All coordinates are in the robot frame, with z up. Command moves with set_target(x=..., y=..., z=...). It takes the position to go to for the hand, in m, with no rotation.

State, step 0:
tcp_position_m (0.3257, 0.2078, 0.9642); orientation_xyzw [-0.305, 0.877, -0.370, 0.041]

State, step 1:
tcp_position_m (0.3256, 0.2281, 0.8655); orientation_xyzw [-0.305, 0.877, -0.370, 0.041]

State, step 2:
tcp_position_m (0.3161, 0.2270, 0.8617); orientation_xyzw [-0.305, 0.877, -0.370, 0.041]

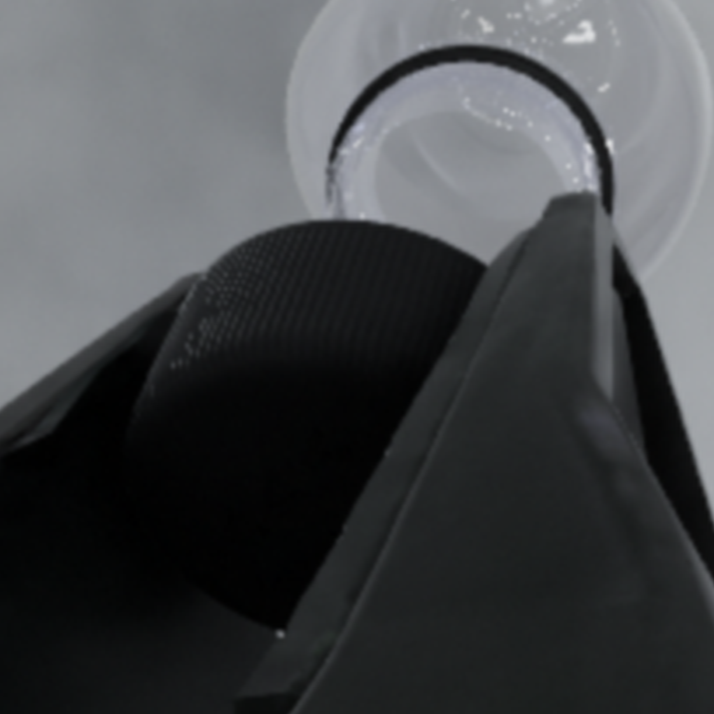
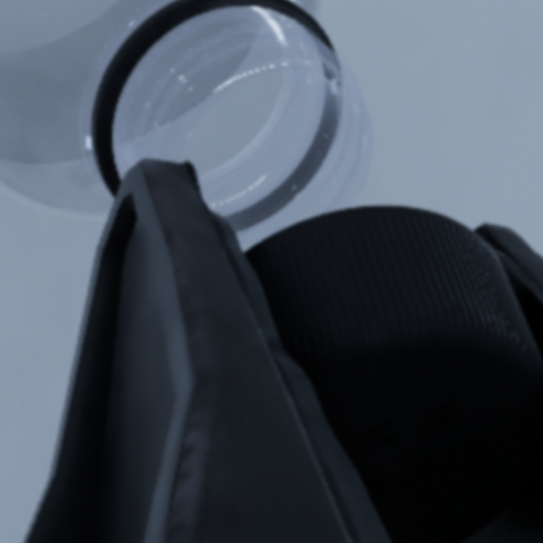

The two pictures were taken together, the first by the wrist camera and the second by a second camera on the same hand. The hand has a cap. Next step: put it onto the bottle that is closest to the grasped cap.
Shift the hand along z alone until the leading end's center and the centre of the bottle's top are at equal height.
set_target(x=0.3161, y=0.2270, z=0.8322)
